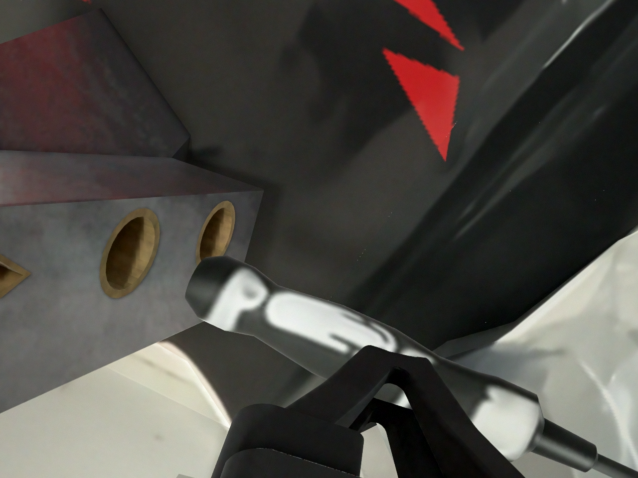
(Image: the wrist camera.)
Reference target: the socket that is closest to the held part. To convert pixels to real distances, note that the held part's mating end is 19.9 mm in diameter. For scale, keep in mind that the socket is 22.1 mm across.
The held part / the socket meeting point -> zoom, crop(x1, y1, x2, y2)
crop(50, 88, 440, 478)
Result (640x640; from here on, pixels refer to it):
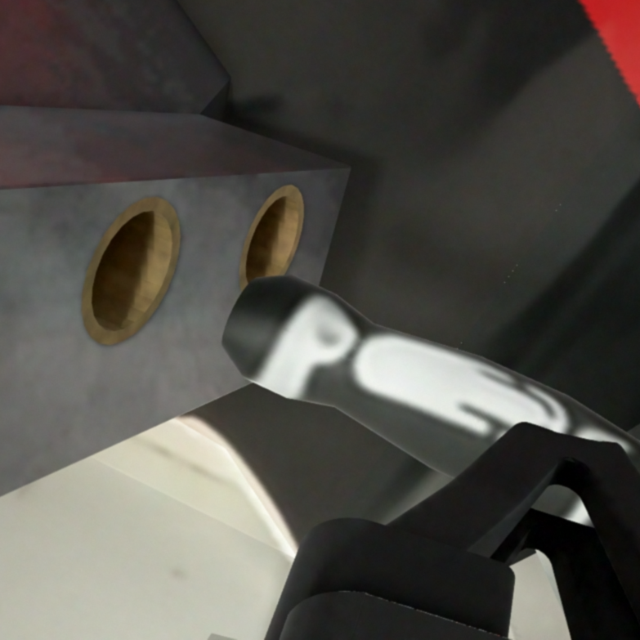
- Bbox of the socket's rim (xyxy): [91, 210, 172, 331]
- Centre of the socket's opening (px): [133, 271]

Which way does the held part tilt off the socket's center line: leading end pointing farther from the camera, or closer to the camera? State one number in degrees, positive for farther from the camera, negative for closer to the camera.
-10

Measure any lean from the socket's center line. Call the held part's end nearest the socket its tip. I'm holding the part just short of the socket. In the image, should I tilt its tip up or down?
Down

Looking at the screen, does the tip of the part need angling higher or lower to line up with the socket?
Lower
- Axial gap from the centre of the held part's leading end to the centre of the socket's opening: 18 mm
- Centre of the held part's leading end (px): [241, 313]
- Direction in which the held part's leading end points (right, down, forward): [-0.91, -0.40, 0.11]
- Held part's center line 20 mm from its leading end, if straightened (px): [341, 352]
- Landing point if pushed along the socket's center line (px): [154, 279]

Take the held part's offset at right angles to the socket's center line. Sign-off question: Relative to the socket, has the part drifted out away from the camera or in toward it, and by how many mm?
Out away from the camera, 8 mm
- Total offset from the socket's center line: 8 mm
